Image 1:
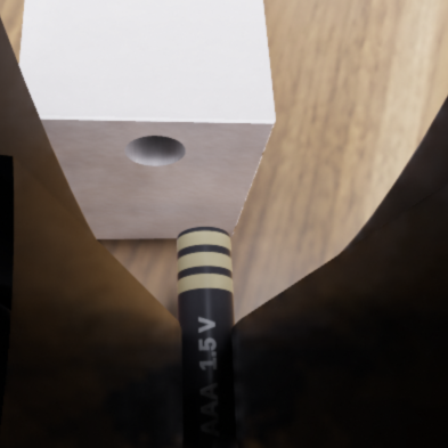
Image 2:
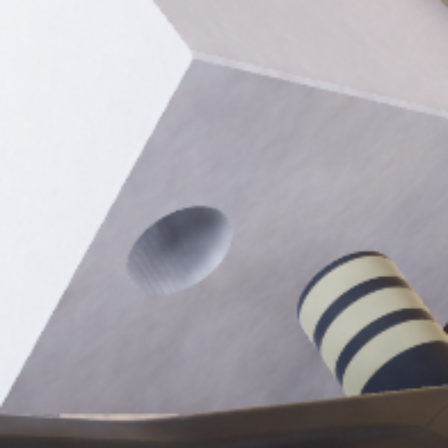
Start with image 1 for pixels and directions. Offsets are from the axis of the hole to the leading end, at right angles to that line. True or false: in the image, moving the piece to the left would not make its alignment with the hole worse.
True

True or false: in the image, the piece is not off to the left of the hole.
True

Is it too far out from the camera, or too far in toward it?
Too far out from the camera, 6 mm.
